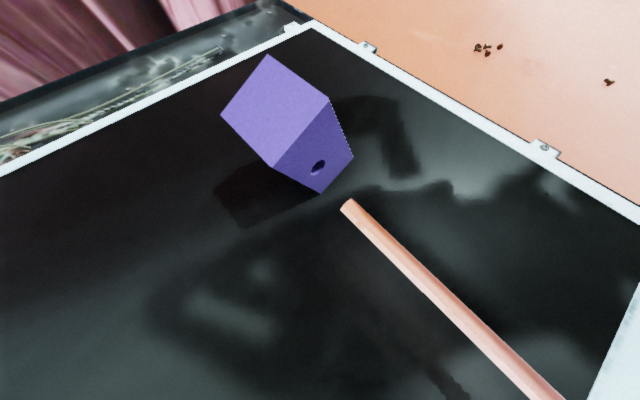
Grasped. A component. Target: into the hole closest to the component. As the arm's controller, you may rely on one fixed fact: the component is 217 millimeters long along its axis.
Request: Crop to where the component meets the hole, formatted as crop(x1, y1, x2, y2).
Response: crop(270, 140, 400, 270)
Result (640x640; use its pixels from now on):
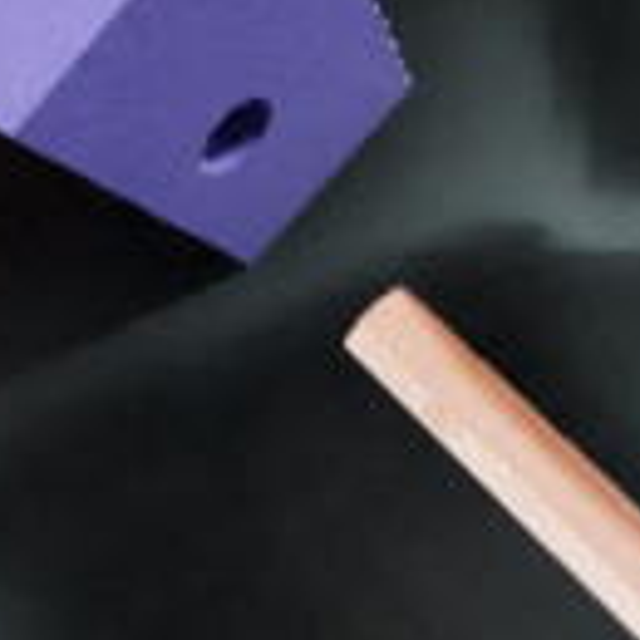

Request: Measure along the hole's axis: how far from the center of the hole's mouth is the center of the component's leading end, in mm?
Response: 19.3 mm

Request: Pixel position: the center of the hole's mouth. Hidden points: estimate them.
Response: (236, 137)

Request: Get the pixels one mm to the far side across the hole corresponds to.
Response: 5.3

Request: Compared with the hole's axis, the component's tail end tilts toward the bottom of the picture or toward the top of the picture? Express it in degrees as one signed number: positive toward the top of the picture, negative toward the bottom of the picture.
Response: -1

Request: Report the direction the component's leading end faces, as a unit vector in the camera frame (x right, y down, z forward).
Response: [-0.66, -0.68, 0.34]

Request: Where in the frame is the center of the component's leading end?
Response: (373, 316)

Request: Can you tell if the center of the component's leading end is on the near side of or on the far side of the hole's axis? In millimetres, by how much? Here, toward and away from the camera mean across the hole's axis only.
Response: 2.9 mm to the near side

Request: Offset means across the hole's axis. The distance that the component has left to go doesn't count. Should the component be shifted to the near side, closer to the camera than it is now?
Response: No
